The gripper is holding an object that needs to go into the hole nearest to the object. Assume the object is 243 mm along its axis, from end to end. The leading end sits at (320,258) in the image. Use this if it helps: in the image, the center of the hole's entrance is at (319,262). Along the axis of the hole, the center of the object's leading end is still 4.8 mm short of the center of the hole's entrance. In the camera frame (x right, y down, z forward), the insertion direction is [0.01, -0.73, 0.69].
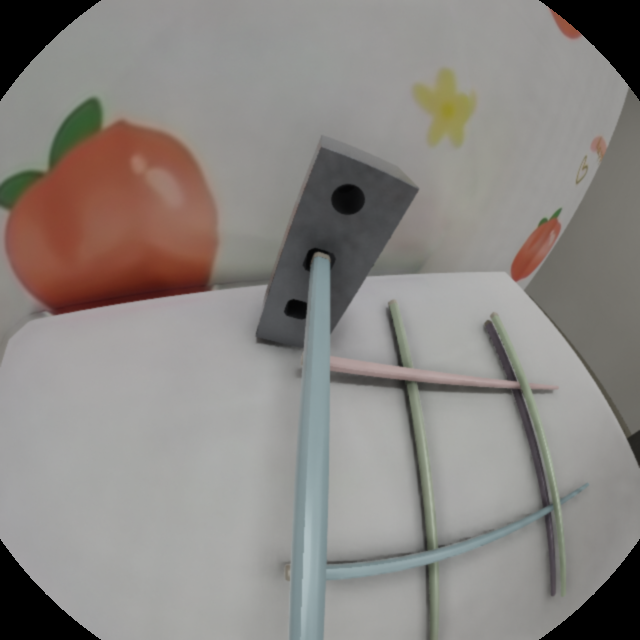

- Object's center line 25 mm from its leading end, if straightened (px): (319,300)
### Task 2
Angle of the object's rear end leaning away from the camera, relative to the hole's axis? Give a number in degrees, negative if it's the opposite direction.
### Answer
-3
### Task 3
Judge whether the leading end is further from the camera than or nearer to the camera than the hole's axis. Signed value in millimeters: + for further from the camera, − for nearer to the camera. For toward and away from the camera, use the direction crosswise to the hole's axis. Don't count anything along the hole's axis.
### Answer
-5
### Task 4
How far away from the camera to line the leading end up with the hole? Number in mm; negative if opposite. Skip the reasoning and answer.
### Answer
5
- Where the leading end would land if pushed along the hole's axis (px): (320,252)
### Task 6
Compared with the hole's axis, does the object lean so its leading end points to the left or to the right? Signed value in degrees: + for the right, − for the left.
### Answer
1
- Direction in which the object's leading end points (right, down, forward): [0.02, -0.69, 0.72]
